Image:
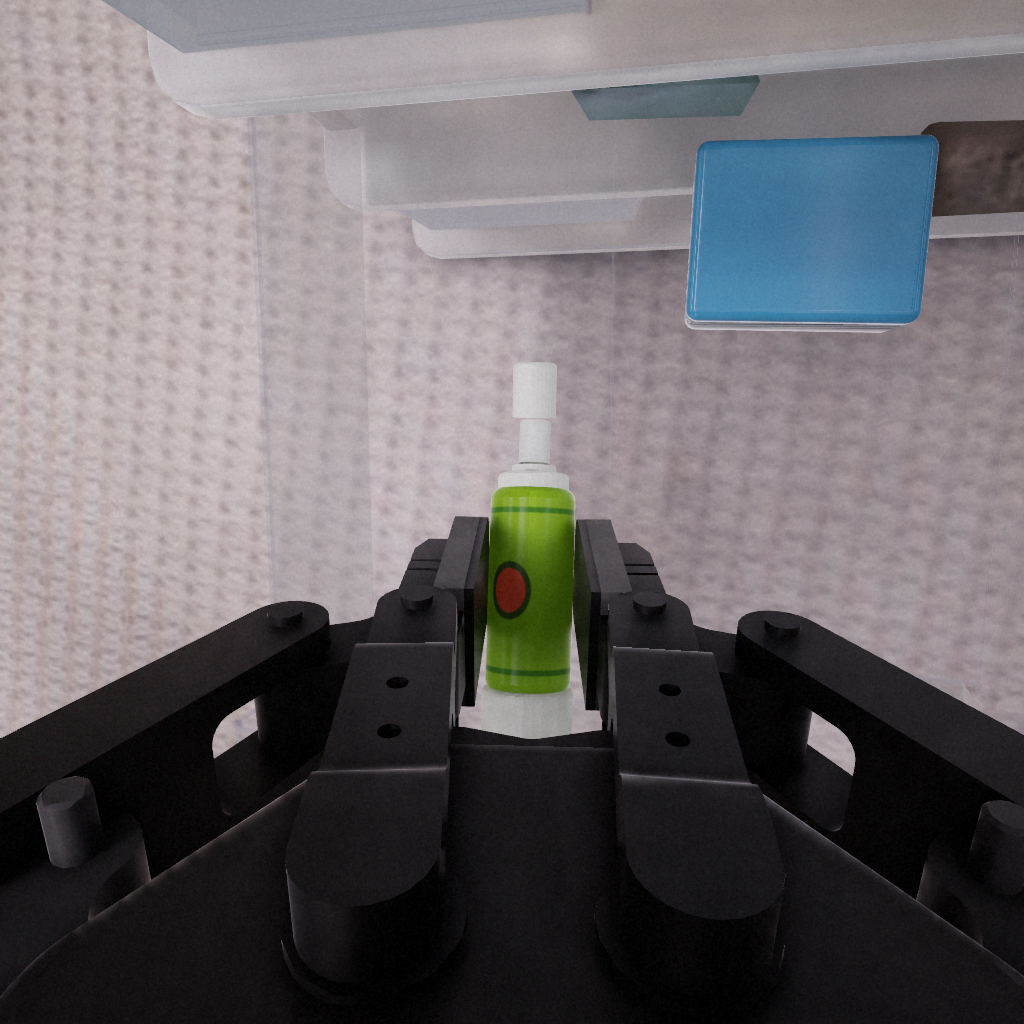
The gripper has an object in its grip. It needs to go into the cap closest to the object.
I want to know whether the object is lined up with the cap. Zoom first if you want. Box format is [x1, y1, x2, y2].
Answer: [410, 400, 610, 600]
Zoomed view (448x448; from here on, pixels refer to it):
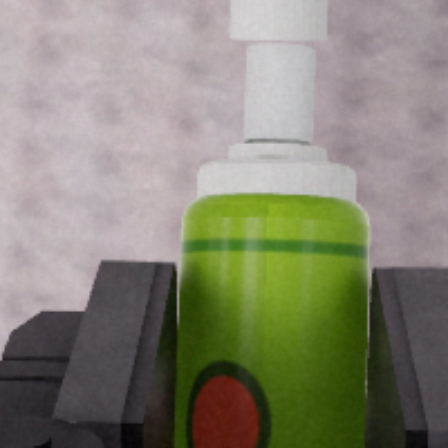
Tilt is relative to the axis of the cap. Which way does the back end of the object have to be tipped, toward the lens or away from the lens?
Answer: Away from the lens
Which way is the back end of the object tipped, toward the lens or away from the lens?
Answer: Toward the lens
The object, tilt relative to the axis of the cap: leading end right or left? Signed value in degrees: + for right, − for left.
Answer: 1
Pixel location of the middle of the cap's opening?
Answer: (278, 39)
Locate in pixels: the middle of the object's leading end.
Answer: (281, 49)
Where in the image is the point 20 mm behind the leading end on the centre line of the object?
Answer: (274, 262)
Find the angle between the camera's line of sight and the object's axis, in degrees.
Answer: 80
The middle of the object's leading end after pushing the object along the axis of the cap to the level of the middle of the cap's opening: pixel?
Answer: (281, 39)
